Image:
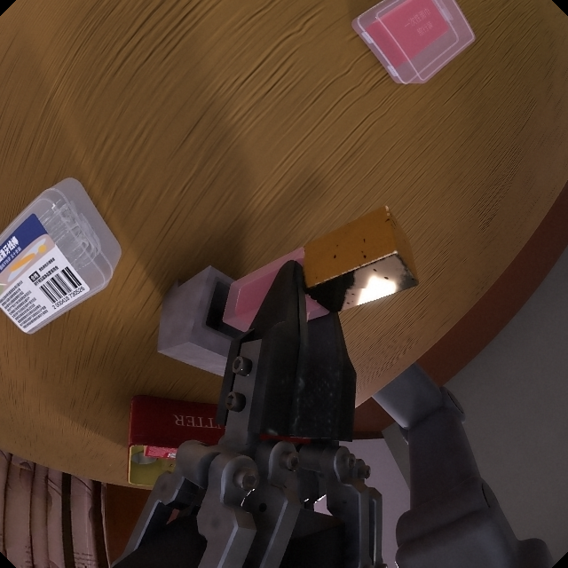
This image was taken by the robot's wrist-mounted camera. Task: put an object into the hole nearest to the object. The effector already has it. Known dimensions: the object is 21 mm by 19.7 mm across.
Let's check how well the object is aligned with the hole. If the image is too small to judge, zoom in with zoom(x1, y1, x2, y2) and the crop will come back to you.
zoom(170, 160, 440, 430)
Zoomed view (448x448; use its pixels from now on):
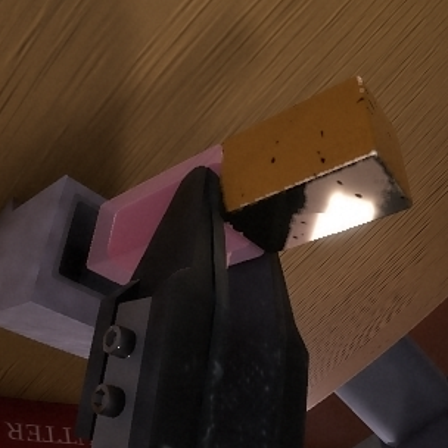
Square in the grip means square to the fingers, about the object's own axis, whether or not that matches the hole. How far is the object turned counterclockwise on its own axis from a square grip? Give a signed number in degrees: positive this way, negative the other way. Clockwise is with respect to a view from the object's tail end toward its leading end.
0
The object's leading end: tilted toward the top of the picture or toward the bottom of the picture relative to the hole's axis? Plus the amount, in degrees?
0°
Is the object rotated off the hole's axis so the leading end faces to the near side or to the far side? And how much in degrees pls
near side, 1°
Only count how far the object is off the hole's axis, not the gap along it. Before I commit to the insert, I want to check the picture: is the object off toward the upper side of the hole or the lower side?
It's off toward the lower side in the picture.
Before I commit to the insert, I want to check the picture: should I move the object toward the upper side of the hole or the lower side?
Move it toward the upper side in the picture.
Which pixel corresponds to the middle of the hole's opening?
[99, 251]
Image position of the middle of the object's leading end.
[118, 249]
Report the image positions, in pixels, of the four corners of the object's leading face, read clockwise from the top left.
[99, 203], [148, 233], [137, 294], [83, 268]
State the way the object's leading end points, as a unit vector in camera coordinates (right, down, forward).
[-0.73, 0.32, 0.61]
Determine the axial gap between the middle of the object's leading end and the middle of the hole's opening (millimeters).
9.4 mm
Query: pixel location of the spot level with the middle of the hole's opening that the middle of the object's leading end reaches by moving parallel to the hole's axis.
[99, 256]
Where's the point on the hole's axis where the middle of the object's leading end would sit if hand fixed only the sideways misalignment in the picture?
[118, 244]
